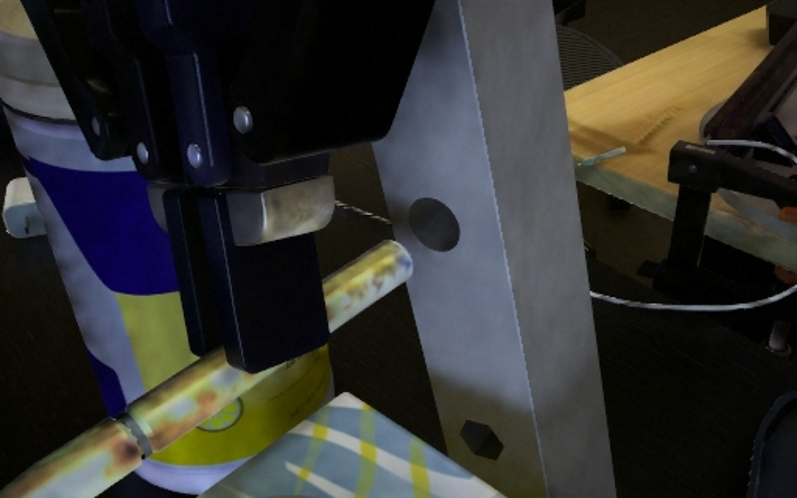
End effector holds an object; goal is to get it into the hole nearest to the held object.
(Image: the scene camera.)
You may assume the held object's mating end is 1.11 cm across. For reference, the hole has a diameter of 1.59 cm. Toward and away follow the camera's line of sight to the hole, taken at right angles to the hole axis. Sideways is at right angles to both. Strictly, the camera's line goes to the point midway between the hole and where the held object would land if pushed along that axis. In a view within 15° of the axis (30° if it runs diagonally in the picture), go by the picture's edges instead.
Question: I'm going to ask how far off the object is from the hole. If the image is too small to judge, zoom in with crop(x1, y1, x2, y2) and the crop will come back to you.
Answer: crop(300, 160, 510, 370)
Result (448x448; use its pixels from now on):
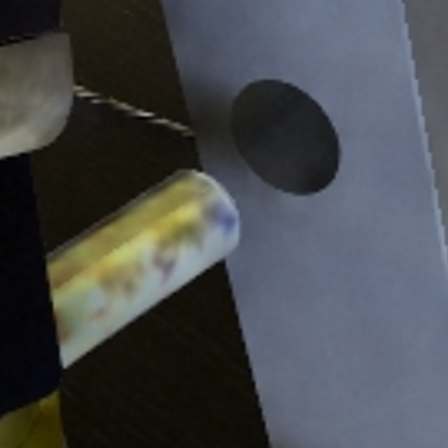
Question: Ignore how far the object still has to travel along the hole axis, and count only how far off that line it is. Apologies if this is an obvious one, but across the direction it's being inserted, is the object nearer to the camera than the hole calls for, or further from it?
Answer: nearer
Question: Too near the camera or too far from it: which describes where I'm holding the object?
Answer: Too near the camera.
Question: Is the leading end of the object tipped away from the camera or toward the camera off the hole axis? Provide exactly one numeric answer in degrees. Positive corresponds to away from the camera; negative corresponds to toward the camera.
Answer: -8
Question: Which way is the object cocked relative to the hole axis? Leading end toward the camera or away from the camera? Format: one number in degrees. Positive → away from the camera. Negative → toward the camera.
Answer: -8
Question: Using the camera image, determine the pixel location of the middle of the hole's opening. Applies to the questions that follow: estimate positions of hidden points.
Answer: (284, 138)
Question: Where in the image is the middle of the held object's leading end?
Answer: (210, 207)
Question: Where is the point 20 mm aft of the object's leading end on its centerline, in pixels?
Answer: (83, 292)
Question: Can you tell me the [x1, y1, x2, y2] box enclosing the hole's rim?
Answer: [230, 79, 340, 195]
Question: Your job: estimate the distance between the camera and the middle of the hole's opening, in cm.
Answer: 20.7 cm
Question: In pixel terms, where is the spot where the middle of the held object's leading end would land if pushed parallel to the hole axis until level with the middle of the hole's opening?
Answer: (294, 135)
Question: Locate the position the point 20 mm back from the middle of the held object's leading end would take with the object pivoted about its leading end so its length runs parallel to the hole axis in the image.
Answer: (105, 297)
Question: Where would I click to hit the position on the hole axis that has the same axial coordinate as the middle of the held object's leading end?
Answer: (199, 210)
